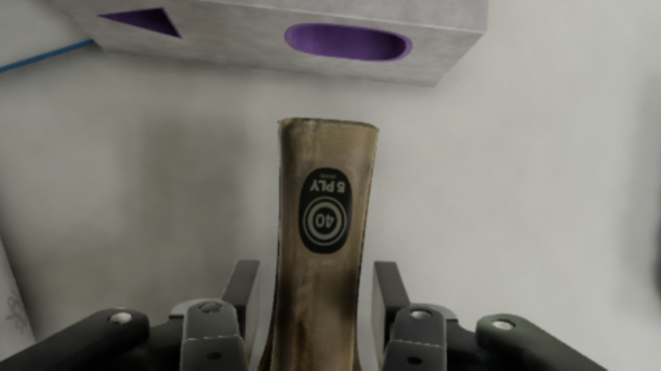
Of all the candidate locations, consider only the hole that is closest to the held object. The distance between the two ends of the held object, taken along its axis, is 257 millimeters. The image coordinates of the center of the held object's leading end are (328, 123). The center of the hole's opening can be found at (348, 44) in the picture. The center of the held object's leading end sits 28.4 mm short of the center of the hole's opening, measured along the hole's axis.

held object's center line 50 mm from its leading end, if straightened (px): (314, 277)
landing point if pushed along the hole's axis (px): (336, 42)
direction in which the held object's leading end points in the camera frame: [0.08, -0.99, 0.14]
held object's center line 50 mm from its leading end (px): (314, 277)

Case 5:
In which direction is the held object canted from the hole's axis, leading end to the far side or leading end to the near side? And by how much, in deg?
near side, 1°
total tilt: 1°
